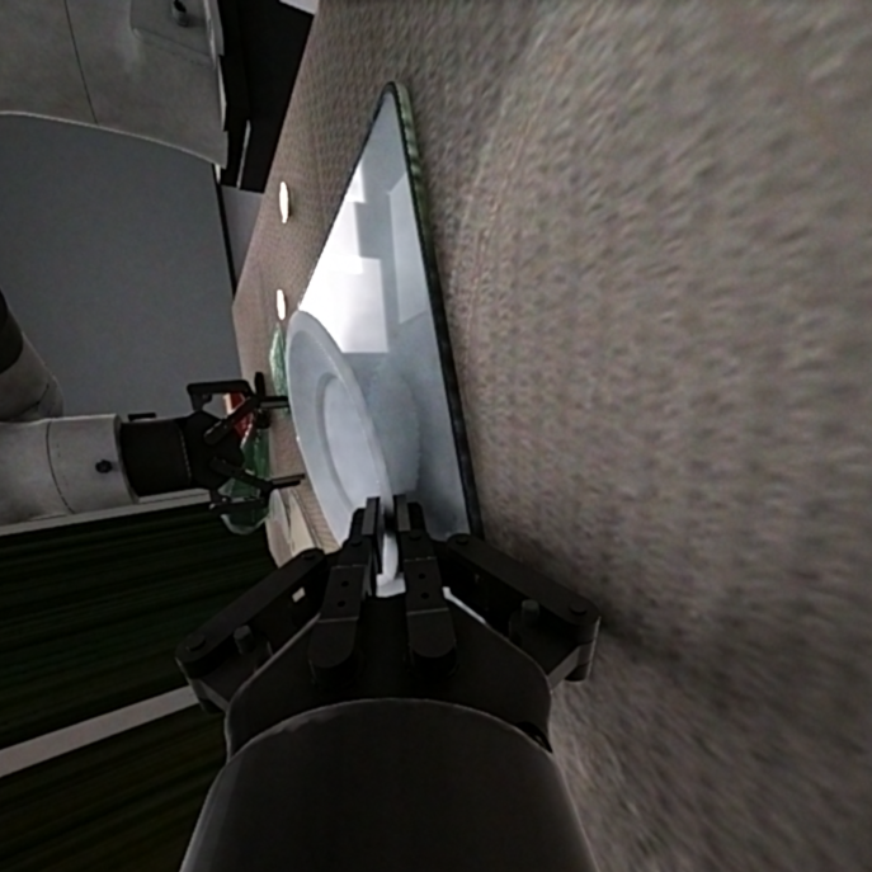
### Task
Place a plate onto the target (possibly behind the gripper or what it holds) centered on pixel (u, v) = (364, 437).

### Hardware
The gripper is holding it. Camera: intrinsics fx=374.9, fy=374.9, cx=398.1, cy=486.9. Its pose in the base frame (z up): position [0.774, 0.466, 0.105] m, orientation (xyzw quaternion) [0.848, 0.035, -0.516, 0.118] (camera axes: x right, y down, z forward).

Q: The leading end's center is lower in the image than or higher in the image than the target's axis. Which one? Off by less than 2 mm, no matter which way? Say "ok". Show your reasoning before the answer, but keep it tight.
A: Leading end at (351, 455), target at (364, 437)
Gap along the axis ≈ 14.3 mm
Pushed straight on, it lands at (370, 452)
Its miss has a component of 16.3 px down in the image
Scale that way ≈ 1.39 px/mm
Offset = 16.3 / 1.39 = 11.7 mm
Answer: Lower
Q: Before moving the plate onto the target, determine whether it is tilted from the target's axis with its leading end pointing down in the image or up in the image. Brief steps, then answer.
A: Leading end at (351, 455)
10 mm back along its center line: (338, 459)
If it were straight, that would be at (338, 457)
The difference has a component of 2.1 px down in the image
At about 1.46 px/mm, that's 2.1 / 1.46 = 1.4 mm
Its back end leans asin(1.4 / 10) = 8° that way, so its leading end points up in the image
Answer: Up
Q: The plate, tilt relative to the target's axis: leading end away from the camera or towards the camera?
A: Towards
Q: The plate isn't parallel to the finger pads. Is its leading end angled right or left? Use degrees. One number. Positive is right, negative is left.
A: +63
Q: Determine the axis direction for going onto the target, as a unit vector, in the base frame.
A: [0.00, 0.00, -1.00]
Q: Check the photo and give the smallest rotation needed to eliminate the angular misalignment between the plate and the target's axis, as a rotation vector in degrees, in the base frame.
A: [-8, 1, 0]
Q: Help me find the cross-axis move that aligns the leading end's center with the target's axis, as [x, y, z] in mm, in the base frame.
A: [-9.6, 10.6, 0.0]
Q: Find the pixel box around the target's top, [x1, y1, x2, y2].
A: [298, 77, 502, 701]
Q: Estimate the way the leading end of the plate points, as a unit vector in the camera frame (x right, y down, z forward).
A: [0.87, -0.30, 0.39]
